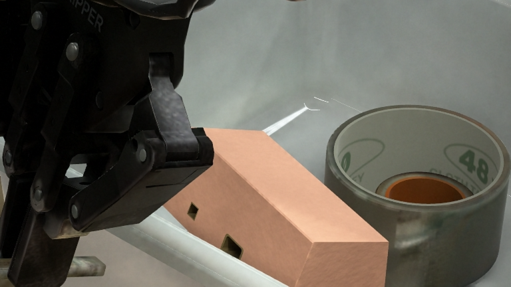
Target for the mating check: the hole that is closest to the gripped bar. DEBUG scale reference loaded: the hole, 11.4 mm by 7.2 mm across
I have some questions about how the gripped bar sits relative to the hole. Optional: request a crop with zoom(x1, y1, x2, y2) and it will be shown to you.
zoom(20, 57, 250, 287)
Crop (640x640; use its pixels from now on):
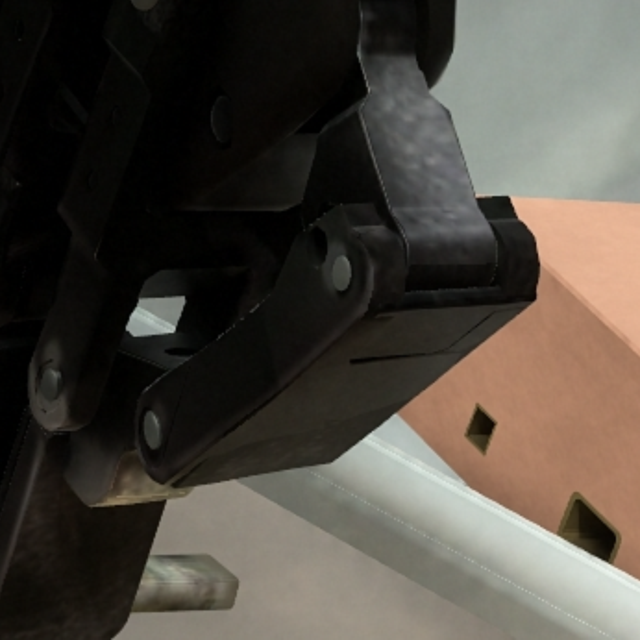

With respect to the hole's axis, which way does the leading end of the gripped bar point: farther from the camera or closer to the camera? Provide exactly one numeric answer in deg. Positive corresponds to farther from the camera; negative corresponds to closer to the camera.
-0.5

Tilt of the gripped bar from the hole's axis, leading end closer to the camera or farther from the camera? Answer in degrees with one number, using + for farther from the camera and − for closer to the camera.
-0.5

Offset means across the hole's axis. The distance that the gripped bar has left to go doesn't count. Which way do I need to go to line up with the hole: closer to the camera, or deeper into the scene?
Closer to the camera.

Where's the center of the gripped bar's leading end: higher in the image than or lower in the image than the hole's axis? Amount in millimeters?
Lower, 5.9 mm

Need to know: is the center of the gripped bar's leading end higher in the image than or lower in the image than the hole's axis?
Lower

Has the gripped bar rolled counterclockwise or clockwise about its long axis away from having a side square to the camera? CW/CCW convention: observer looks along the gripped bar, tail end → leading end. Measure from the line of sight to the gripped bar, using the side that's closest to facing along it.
Clockwise

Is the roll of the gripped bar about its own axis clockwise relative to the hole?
No

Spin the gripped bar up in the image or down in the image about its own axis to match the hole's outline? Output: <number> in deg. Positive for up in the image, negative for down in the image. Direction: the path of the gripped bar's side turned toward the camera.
-6.7

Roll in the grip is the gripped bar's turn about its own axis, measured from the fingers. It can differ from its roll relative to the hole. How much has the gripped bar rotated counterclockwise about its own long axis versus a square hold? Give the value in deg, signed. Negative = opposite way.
8.5

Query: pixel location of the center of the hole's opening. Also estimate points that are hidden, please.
[589, 536]

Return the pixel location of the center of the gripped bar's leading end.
[221, 581]

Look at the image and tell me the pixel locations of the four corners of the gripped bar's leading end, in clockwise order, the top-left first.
[208, 551], [242, 579], [233, 611], [200, 583]

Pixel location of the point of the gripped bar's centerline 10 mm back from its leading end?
[161, 583]

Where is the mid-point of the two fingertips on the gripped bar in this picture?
[20, 599]

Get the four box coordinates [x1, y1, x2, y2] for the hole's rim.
[560, 495, 618, 577]

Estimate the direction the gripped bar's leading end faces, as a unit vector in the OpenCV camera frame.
[0.77, 0.02, 0.64]

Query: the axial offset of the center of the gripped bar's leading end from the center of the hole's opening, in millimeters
61.2 mm

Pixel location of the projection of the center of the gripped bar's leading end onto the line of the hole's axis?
[249, 538]

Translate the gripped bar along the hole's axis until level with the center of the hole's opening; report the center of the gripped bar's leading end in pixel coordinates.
[560, 576]
